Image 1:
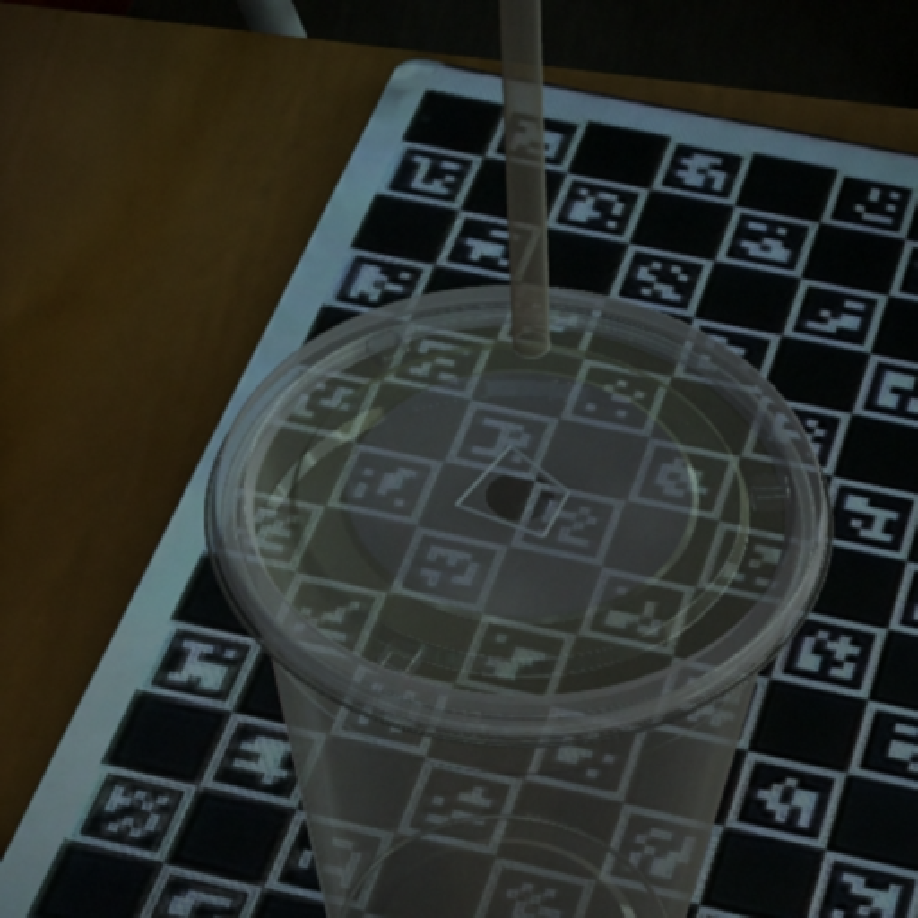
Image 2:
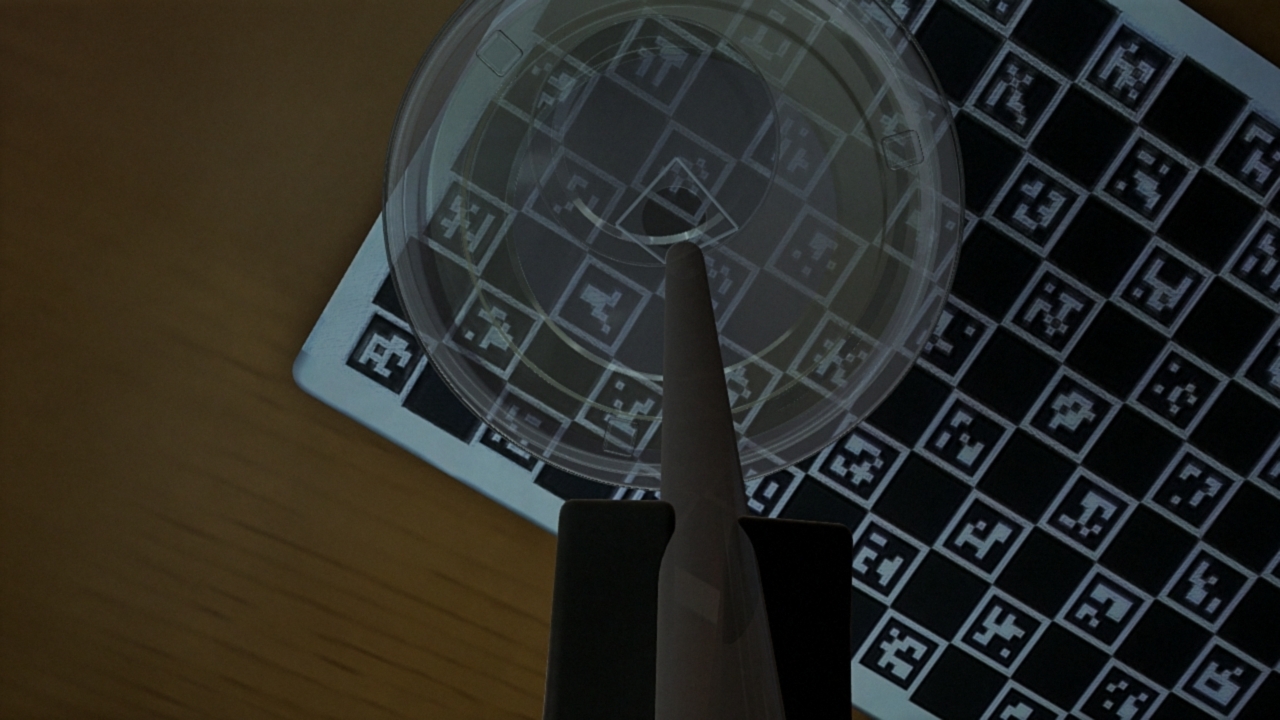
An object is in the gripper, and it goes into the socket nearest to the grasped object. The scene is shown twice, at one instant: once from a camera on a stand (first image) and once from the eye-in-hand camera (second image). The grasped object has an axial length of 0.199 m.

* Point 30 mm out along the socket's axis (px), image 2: [684, 245]

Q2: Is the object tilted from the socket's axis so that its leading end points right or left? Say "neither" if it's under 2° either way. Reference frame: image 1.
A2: Right

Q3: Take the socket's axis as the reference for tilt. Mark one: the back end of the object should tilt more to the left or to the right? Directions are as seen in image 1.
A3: right

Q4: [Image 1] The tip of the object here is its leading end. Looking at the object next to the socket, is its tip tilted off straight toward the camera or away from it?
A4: Its tip is tilted off away from the camera.

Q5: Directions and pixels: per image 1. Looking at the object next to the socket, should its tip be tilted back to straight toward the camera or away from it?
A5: Its tip should be tilted back toward the camera.
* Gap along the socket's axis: 31.6 mm
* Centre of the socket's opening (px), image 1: [511, 489]
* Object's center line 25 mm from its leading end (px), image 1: [527, 227]
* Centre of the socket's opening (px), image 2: [680, 213]

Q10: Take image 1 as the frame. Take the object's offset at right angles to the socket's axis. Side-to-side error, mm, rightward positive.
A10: 1.8 mm

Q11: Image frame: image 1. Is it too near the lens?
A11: No

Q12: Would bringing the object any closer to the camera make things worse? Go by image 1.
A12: No
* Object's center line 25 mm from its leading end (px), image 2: [686, 282]
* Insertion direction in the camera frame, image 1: [-0.03, 0.70, 0.71]
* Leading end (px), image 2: [684, 260]
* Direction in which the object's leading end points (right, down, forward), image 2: [0.02, -0.19, 0.98]
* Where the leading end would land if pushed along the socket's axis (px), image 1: [523, 487]
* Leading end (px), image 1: [531, 345]
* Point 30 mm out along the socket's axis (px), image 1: [519, 355]
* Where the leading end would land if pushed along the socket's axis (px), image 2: [681, 224]
